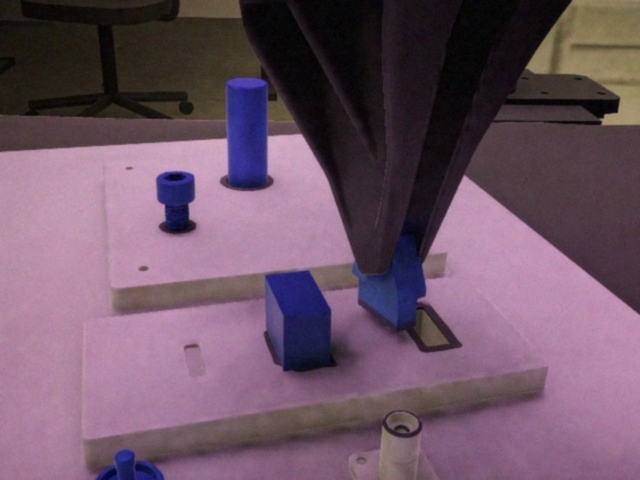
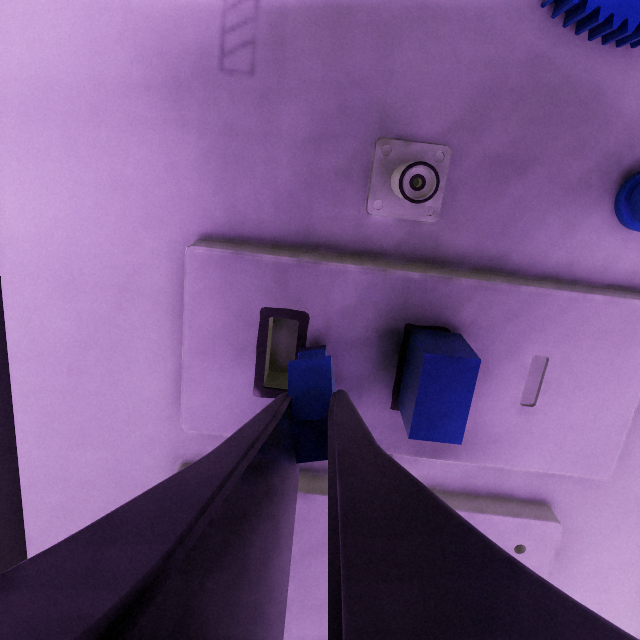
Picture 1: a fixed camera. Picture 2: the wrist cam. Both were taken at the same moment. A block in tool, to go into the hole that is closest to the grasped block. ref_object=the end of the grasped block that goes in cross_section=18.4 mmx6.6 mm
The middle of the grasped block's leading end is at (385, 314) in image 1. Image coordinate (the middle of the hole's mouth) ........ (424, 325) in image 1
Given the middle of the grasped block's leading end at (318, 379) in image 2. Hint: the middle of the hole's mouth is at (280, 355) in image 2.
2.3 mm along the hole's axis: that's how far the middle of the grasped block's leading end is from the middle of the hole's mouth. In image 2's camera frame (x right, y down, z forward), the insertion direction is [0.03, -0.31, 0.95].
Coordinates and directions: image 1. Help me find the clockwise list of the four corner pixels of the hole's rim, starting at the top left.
(399, 309), (423, 306), (452, 343), (426, 347)
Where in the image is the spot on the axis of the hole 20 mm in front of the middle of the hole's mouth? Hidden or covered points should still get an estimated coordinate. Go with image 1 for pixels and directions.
(432, 262)
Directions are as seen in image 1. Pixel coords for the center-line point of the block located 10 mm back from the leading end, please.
(387, 283)
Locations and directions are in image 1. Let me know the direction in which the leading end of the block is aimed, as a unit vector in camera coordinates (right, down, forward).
[-0.02, 0.91, 0.41]
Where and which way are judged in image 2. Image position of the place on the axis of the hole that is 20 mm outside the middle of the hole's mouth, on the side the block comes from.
(270, 391)
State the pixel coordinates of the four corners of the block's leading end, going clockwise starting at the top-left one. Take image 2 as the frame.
(299, 348), (326, 344), (336, 410), (311, 413)
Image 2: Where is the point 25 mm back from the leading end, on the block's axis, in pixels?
(314, 438)
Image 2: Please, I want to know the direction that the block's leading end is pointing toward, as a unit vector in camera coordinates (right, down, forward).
[0.03, -0.34, 0.94]
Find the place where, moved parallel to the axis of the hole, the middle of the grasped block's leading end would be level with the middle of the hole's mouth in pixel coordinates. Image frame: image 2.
(318, 376)
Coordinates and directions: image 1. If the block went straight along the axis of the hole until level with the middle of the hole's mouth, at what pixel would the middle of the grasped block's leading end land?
(385, 321)
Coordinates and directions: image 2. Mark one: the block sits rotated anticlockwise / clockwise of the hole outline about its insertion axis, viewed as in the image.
anticlockwise
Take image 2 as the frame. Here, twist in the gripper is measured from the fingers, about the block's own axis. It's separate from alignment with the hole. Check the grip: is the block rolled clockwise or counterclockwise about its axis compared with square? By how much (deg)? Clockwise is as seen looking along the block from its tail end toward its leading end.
Counterclockwise, 4°
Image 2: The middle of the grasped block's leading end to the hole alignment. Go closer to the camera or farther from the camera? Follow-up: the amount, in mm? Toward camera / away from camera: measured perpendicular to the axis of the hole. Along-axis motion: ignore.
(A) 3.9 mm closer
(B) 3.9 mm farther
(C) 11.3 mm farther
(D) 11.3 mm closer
A
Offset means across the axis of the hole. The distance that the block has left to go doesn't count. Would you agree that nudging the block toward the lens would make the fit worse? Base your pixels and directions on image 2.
No
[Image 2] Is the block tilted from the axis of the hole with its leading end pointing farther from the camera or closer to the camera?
Closer
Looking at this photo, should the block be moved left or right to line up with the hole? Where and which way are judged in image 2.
It should be moved left.
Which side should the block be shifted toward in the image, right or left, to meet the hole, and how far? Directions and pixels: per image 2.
Left, 10.4 mm
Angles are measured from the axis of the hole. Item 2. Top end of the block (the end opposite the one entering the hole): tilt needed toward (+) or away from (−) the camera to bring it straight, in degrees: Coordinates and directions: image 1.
2°
